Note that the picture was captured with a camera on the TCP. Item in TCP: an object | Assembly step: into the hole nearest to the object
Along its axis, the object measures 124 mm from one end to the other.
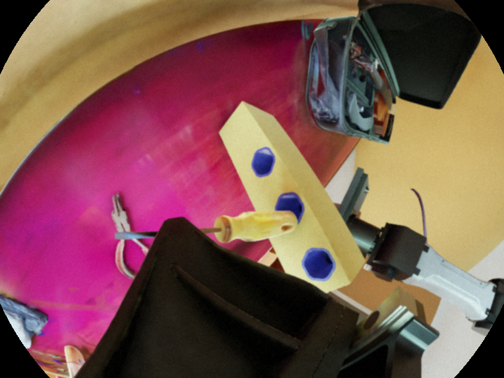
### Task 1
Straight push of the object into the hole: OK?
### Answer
Not yet. Swing the object's back end 2° towards the camera, pivoting on its leading end. Move the object 10 mm up in the image and 2 mm away from the camera. Then guide it straight in.
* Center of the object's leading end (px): (289, 221)
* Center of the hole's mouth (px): (288, 209)
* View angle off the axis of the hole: 33°
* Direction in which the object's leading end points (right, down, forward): [0.72, 0.05, 0.69]
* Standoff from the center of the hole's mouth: 5 mm
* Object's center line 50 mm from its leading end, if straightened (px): (244, 229)
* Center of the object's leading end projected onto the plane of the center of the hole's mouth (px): (292, 220)
